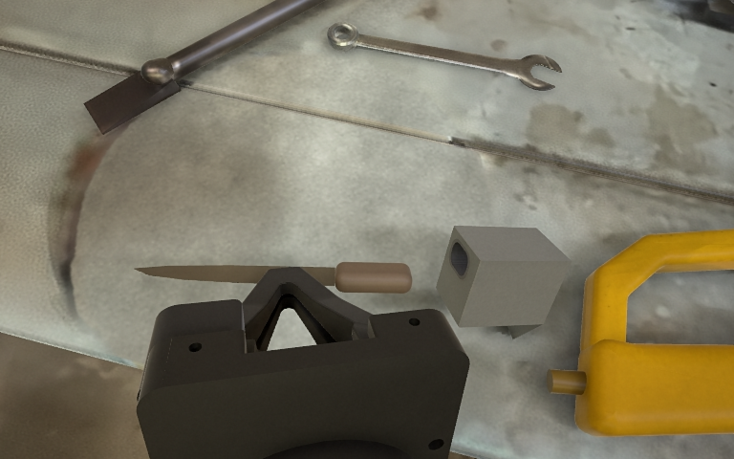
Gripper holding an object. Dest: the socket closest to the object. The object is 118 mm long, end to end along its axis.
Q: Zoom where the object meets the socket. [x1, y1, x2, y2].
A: [280, 190, 510, 420]
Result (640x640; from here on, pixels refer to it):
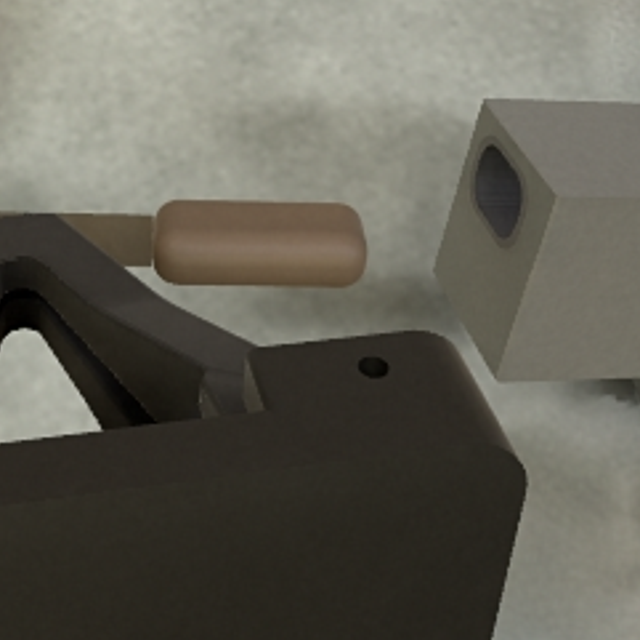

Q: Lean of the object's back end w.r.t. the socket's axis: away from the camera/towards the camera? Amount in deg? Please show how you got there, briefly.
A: If it were straight, the object would be seen about 68° from end-on
It's seen about 81° from end-on
Its back end leans 81 - 68 = 13° away from the camera, so its leading end points towards the camera
So: away, 13°

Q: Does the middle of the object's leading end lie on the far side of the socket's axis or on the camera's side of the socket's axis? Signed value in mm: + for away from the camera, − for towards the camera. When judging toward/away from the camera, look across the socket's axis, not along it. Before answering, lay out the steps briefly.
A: Leading end at [364, 245], socket at [497, 191]
Gap along the axis ≈ 23.2 mm
Pushed straight in, it lands at [499, 244]
Its miss has a component of 0.9 px towards the camera
Scale that way ≈ 2.94 px/mm
Offset = 0.9 / 2.94 = 0.3 mm
So: -0.3

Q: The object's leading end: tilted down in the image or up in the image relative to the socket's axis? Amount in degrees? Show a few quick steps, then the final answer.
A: Leading end at [364, 245]
30 mm back along its center line: [172, 241]
If it were straight, that would be at [177, 246]
The difference has a component of 4.2 px up in the image
At about 6.64 px/mm, that's 4.2 / 6.64 = 0.6 mm
Its back end leans asin(0.6 / 30) = 1° that way, so its leading end points down in the image
So: down, 1°
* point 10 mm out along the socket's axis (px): [440, 190]
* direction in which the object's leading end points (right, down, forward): [1.00, 0.03, 0.06]
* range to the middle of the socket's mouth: 21.2 cm
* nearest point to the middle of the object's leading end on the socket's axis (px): [363, 190]
